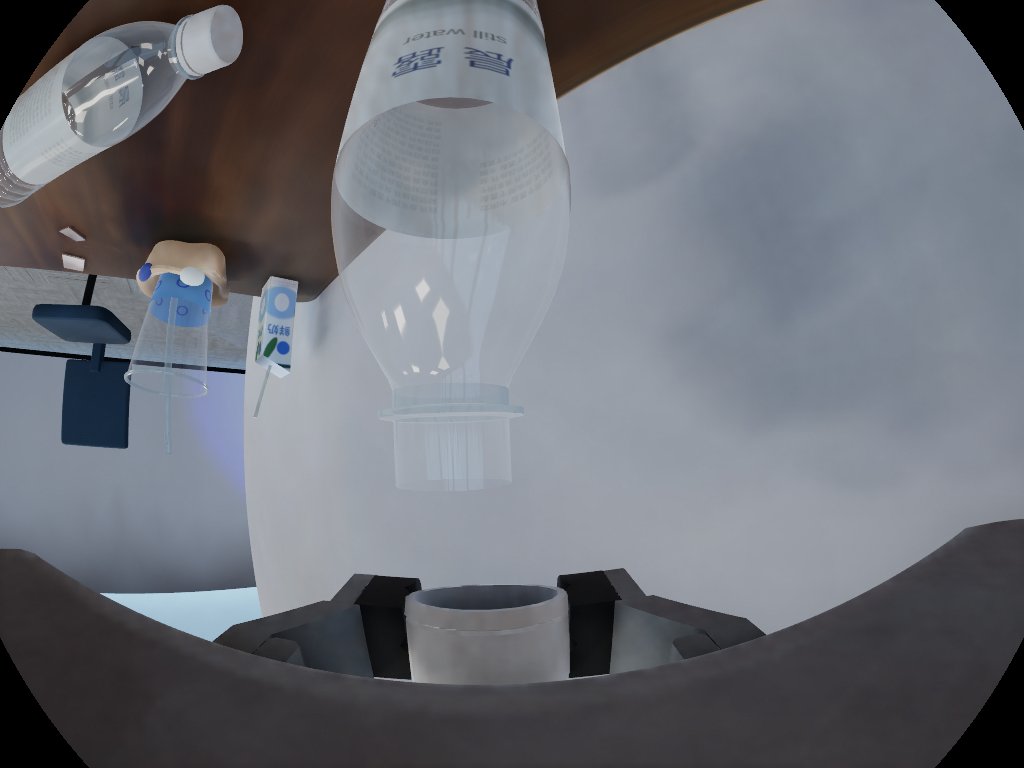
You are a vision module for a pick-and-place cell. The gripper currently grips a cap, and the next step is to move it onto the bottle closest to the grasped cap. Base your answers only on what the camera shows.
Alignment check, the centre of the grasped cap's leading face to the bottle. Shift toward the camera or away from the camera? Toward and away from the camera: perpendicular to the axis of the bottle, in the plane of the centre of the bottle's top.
away

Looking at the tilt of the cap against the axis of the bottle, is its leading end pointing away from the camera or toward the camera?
away

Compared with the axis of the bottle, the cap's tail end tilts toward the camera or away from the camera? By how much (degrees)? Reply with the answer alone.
toward, 12°

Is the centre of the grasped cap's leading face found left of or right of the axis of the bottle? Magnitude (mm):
right, 5 mm

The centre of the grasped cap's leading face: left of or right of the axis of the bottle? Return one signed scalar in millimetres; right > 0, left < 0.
+5

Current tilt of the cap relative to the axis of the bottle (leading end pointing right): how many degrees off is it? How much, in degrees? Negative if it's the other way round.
+2

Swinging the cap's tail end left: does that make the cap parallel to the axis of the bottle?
no

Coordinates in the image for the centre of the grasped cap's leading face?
(486, 595)

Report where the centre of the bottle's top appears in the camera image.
(451, 420)

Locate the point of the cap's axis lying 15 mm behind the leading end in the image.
(490, 665)

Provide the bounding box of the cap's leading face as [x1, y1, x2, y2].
[404, 583, 568, 612]

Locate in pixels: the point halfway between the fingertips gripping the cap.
(489, 603)

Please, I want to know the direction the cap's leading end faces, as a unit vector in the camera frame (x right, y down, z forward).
[-0.05, -0.94, 0.35]

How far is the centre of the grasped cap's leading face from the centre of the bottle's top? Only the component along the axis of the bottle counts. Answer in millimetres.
35 mm

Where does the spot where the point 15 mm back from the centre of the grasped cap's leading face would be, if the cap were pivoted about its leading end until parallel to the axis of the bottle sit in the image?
(490, 659)

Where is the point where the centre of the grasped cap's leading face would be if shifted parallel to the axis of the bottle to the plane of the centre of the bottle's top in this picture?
(476, 414)

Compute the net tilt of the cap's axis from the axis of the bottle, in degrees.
12°
